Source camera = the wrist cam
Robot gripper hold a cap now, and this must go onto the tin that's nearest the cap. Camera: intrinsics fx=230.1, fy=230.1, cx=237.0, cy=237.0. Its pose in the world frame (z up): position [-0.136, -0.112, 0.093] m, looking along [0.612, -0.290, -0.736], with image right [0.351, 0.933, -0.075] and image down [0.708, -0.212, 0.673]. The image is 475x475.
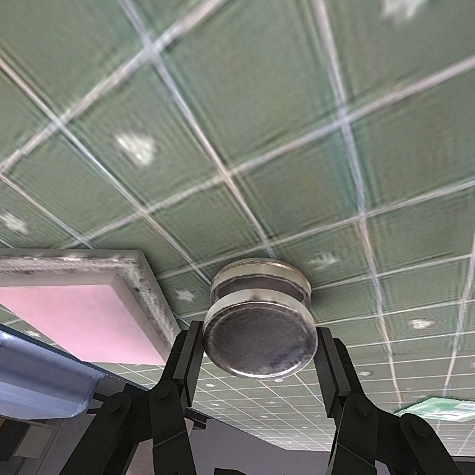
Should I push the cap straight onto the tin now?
No. Tilt the cap's rear end 16 degrees further from the camera, pivoting on its leading end. Move the cap 5.4 mm nearer to the camera. Then slide it straight on.

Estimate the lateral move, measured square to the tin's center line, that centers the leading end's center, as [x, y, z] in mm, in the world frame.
[-5.0, 2.1, 0.0]

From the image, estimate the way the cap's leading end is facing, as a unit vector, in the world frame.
[0.27, -0.10, -0.96]

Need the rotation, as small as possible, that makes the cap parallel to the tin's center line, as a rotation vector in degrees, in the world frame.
[6, 15, 0]

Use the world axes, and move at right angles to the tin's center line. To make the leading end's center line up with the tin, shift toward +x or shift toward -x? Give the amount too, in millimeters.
5.0 mm -x

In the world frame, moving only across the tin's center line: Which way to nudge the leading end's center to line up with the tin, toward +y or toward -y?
+y

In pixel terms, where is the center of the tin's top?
[259, 305]

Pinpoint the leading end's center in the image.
[258, 332]

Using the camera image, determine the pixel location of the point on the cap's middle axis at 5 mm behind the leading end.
[258, 339]

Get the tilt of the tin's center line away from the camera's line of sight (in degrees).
59

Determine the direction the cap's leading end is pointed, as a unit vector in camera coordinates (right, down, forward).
[0.07, -0.44, 0.90]

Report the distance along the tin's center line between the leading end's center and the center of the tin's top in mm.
15.3 mm

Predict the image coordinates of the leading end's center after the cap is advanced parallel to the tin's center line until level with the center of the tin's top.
[258, 309]

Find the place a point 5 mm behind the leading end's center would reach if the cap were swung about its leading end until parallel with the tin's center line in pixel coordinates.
[258, 340]
